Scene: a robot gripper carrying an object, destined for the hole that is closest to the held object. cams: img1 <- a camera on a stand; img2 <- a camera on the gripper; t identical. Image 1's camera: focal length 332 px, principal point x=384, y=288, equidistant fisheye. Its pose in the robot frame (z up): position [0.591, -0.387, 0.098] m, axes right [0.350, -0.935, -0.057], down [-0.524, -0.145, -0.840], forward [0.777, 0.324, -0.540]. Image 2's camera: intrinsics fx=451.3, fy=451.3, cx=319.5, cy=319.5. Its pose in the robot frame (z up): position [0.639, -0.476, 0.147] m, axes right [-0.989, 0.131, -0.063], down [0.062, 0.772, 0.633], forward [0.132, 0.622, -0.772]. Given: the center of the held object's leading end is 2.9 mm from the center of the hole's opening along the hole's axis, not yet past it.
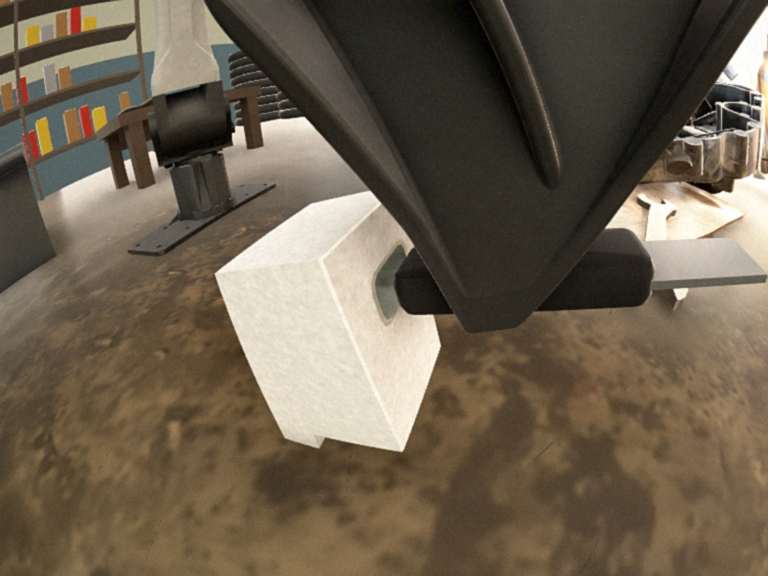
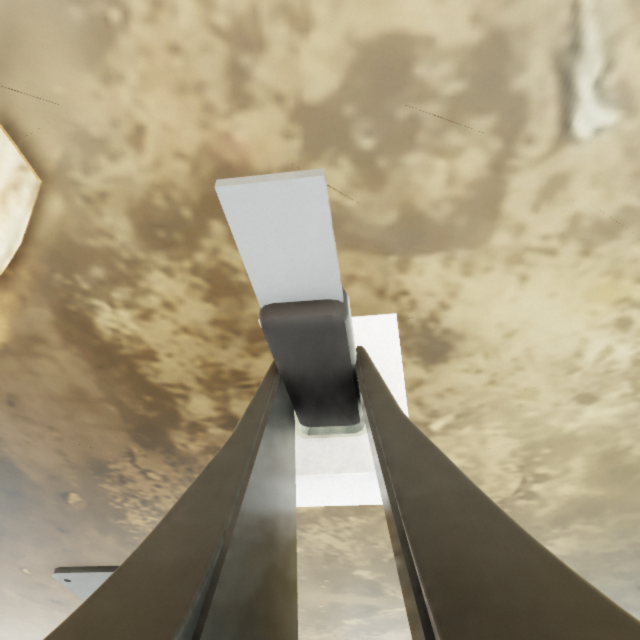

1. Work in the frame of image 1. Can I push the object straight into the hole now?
Yes. It's lined up and straight, so slide it straight in.

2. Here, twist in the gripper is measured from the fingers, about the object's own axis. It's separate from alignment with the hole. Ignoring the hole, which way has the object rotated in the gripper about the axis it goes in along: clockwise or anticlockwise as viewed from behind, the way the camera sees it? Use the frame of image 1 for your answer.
clockwise

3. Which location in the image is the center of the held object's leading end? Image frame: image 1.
x=405, y=277

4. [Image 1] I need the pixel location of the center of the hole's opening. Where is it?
x=394, y=279

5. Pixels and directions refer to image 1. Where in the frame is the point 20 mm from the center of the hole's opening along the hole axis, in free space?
x=475, y=274

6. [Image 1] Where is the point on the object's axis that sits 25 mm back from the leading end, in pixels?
x=509, y=270

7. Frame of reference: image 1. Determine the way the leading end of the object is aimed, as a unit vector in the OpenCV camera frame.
[-0.90, 0.05, 0.44]

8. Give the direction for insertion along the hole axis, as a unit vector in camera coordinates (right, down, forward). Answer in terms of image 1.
[-0.90, 0.05, 0.44]

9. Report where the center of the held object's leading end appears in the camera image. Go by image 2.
x=331, y=413

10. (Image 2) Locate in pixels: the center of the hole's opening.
x=331, y=416

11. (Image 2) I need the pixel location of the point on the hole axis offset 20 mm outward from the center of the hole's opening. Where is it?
x=323, y=385

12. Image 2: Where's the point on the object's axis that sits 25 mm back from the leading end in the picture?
x=320, y=372

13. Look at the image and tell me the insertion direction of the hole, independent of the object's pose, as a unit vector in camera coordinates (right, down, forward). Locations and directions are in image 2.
[0.14, 0.61, 0.78]

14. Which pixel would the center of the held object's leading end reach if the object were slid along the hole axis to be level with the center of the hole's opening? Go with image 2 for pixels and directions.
x=332, y=418

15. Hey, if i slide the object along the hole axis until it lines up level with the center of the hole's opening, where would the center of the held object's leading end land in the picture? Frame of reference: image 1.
x=393, y=278
